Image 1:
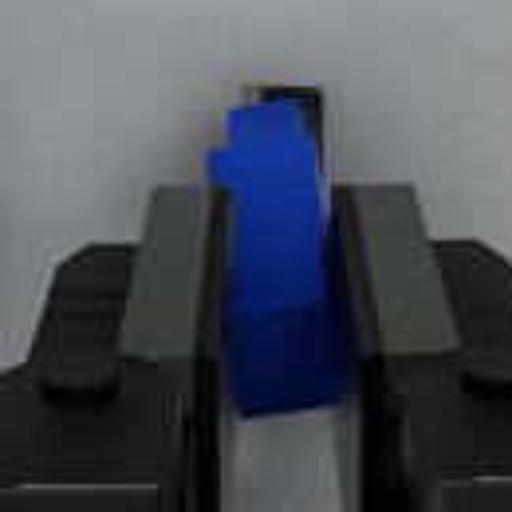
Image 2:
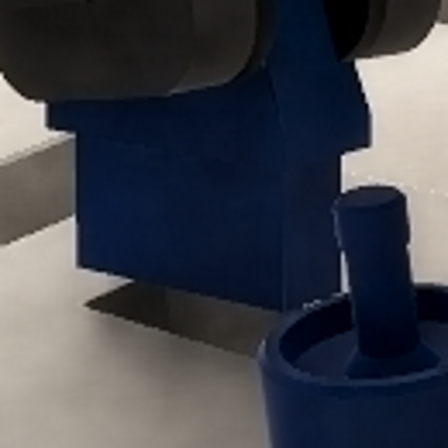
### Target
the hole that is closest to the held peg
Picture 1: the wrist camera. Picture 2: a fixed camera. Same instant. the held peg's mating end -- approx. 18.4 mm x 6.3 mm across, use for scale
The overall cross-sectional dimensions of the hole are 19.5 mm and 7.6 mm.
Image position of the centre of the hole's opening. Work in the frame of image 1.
[283, 181]

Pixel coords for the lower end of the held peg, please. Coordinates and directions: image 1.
[280, 191]

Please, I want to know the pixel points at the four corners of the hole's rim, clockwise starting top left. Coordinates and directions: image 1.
[239, 84], [322, 88], [325, 275], [245, 270]

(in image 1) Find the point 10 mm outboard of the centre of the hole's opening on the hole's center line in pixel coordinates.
[265, 236]

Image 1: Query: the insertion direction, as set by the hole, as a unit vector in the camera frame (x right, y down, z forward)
[0.14, -0.35, 0.92]

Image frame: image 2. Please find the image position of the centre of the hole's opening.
[212, 311]

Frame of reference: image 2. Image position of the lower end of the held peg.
[206, 279]

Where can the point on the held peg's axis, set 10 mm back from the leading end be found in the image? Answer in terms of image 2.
[205, 135]

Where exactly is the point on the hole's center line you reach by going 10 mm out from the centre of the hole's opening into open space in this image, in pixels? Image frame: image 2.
[191, 173]

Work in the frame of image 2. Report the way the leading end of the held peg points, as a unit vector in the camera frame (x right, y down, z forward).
[0.00, 0.99, 0.15]

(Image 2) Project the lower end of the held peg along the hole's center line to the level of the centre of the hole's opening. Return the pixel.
[211, 310]

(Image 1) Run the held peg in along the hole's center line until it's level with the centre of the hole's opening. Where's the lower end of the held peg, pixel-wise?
[284, 179]

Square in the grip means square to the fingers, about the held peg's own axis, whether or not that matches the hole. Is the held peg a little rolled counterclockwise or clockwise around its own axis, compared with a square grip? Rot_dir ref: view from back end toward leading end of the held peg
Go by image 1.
Counterclockwise

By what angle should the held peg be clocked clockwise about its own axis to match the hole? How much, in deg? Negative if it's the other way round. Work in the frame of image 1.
9

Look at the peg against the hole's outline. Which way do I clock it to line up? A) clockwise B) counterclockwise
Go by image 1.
A

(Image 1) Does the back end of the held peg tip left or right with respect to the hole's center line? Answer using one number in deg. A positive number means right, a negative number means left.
9

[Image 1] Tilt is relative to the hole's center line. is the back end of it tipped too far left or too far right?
right
